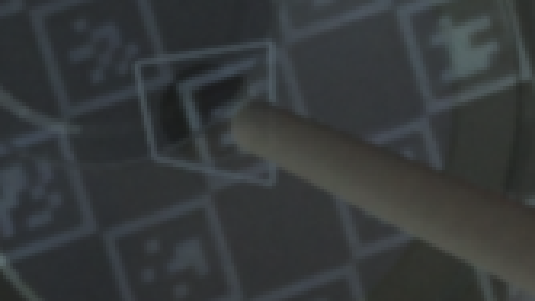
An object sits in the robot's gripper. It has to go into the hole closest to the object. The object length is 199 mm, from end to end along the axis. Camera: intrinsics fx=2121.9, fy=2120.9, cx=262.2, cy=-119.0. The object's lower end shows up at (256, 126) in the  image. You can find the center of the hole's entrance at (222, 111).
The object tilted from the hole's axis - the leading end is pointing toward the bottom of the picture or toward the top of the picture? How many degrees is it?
Down, 4 degrees

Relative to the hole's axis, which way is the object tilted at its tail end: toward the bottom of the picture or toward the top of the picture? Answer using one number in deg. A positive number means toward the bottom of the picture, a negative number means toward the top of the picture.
-4

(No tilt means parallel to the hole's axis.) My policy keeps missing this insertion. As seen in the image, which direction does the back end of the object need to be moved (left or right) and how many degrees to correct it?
Left, 4 degrees

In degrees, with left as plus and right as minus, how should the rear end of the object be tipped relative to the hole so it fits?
+4°

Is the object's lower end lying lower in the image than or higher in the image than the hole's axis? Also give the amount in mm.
Lower, 1 mm

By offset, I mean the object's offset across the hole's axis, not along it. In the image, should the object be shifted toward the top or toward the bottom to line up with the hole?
Toward the top

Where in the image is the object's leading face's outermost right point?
(283, 125)

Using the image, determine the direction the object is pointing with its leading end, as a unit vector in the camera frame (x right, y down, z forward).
[-0.23, 0.01, 0.97]

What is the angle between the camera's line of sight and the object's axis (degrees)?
14 degrees

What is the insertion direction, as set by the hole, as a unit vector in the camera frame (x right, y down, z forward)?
[-0.16, -0.06, 0.99]

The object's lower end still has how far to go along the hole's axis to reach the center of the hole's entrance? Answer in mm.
Unclear when looking along the axis: roughly 0 to 8 mm. A look from the side would help.

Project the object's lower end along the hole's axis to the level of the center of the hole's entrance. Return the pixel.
(253, 122)

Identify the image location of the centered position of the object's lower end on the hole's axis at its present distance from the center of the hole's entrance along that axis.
(225, 115)

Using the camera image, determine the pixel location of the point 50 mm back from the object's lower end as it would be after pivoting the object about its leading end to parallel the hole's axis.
(344, 226)
